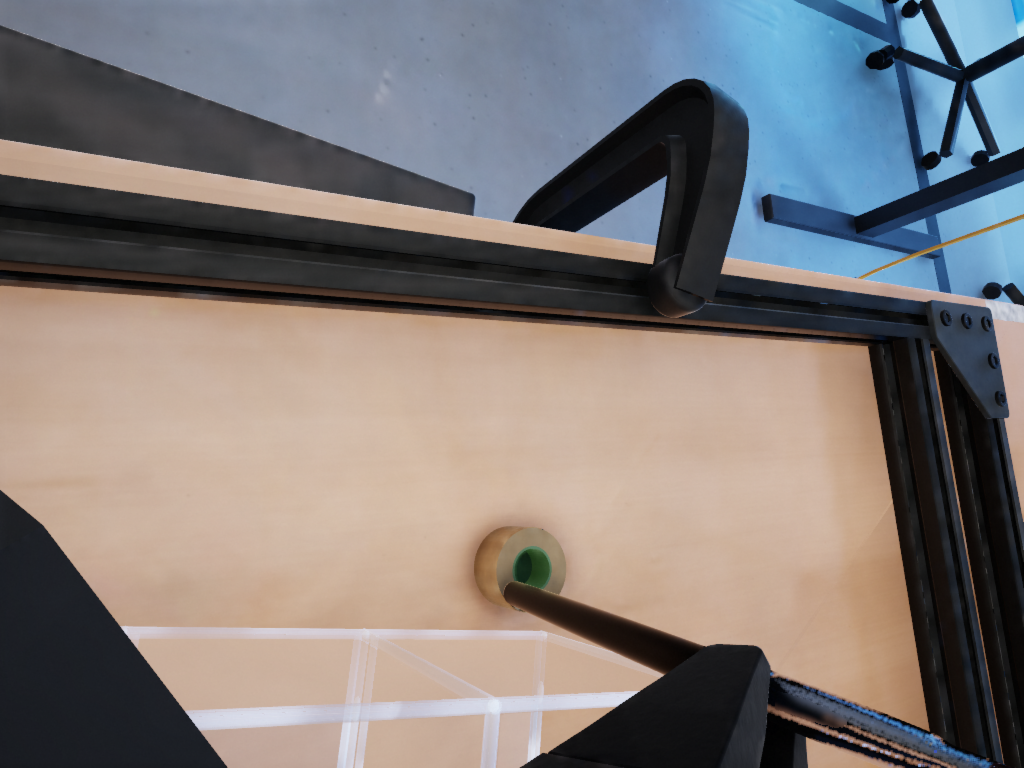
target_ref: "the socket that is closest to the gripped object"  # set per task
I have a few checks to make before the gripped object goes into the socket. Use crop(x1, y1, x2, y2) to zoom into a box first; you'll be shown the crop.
crop(440, 530, 590, 680)
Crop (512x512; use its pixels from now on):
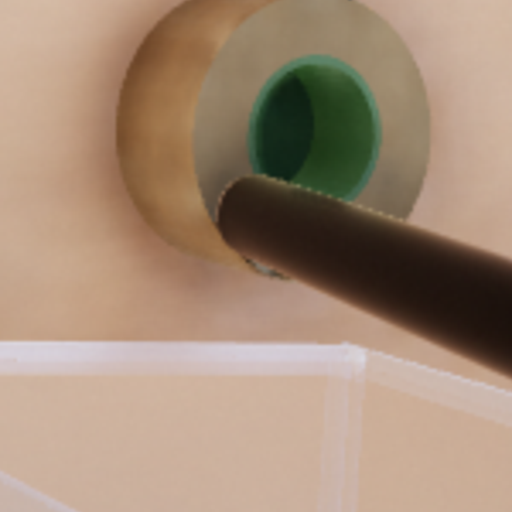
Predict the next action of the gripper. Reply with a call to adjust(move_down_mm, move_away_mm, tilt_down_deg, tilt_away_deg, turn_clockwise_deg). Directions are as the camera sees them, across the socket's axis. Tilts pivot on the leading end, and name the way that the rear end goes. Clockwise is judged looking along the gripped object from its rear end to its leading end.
adjust(-7.2, 6.9, -5, 0, 0)
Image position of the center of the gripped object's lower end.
[243, 210]
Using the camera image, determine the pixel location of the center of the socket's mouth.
[315, 135]
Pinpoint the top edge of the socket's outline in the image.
[326, 64]
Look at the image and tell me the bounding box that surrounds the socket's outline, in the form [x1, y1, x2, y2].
[254, 63, 373, 207]
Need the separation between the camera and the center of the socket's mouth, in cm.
20.1 cm
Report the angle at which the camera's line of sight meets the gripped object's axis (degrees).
30
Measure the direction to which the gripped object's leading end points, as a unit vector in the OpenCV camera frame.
[-0.47, 0.09, 0.88]
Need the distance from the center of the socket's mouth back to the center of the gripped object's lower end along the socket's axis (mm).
1.7
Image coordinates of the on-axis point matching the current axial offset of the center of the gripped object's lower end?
[325, 136]
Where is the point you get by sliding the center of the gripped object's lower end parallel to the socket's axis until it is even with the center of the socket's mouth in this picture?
[233, 208]
